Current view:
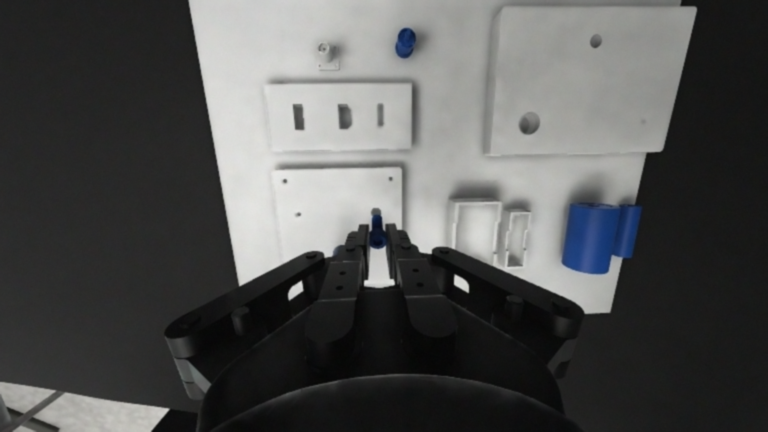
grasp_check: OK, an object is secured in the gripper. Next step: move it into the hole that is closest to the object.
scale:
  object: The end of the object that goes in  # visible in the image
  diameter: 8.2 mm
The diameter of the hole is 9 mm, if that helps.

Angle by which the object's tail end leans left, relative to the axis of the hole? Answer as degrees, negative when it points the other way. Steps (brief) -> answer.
Leading end at (376, 218)
20 mm back along its center line: (377, 234)
If it were straight, that would be at (377, 224)
The difference has a component of 0.3 px right
At about 1.4 px/mm, that's 0.3 / 1.4 = 0.2 mm
Its tail end leans asin(0.2 / 20) = 1° that way, so its leading end points left
Final answer: -1
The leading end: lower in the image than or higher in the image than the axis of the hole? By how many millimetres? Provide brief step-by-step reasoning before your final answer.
Leading end at (376, 218), hole at (376, 212)
Gap along the axis ≈ 22.3 mm
Pushed straight in, it lands at (376, 212)
Its miss has a component of 0.2 px up in the image
Scale that way ≈ 1.1 px/mm
Offset = 0.2 / 1.1 = 0.2 mm
Final answer: higher, 0.2 mm
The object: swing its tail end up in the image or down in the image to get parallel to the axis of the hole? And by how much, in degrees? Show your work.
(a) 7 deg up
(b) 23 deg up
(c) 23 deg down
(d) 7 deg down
Leading end at (376, 218)
20 mm back along its center line: (377, 234)
If it were straight, that would be at (377, 224)
The difference has a component of 10.5 px down in the image
At about 1.35 px/mm, that's 10.5 / 1.35 = 7.8 mm
Its tail end leans asin(7.8 / 20) = 23° that way, so its leading end points up in the image
Final answer: b
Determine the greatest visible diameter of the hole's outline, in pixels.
10 px
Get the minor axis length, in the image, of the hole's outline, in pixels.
10 px
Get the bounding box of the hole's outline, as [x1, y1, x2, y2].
[371, 207, 381, 217]
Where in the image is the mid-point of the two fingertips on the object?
(377, 240)
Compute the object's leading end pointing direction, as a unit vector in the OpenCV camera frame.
[-0.05, -0.58, 0.81]
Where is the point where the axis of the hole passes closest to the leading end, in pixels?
(376, 218)
